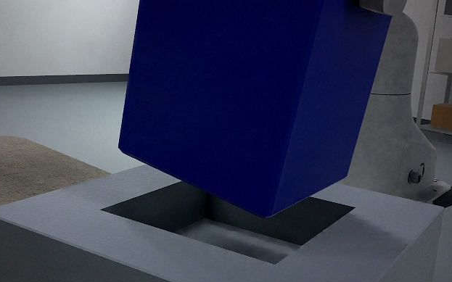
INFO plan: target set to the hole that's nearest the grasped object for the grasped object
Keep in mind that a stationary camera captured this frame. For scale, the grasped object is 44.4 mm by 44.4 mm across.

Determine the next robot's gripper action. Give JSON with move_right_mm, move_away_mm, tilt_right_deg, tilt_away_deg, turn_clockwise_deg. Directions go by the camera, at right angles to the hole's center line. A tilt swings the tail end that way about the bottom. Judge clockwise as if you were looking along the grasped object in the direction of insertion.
{"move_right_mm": 0.2, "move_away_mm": -0.4, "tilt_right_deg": -7, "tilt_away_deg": 6, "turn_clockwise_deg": -2}
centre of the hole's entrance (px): (234,208)
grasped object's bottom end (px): (236,165)
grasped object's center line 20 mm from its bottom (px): (253,91)
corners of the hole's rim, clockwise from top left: (98,210), (207,172), (356,207), (275,265)
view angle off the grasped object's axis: 70.0°
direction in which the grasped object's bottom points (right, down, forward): [-0.19, 0.93, 0.32]
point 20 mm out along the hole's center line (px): (240,134)
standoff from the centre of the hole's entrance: 11.8 mm
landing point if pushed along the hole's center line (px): (233,208)
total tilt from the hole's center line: 9.1°
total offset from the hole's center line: 0.4 mm
